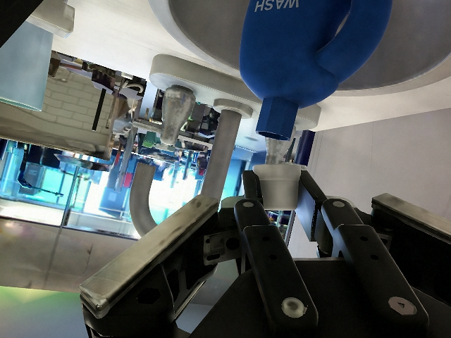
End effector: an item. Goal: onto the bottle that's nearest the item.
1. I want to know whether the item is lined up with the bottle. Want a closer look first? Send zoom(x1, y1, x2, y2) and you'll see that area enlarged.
zoom(230, 120, 350, 240)
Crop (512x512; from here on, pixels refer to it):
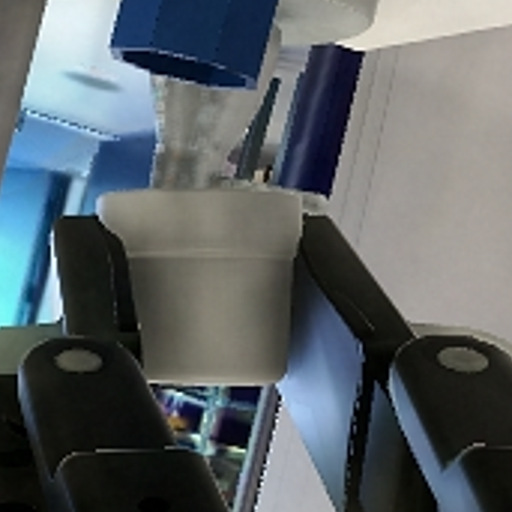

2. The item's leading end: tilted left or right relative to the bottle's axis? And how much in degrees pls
Left, 13 deg

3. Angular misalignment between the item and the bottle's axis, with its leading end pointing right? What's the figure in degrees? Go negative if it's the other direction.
-13

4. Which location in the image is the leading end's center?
[198, 196]

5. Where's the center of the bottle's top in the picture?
[183, 70]

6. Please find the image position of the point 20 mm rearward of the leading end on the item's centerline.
[198, 356]

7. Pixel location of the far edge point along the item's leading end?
[195, 204]

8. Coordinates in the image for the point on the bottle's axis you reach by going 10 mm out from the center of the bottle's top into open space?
[164, 146]

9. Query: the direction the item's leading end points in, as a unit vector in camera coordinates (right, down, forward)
[0.01, -1.00, 0.07]

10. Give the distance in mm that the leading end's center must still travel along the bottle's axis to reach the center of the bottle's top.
15.2 mm

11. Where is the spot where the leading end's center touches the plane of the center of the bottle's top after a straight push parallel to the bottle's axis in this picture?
[227, 79]

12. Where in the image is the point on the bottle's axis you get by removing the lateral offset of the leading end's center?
[154, 186]
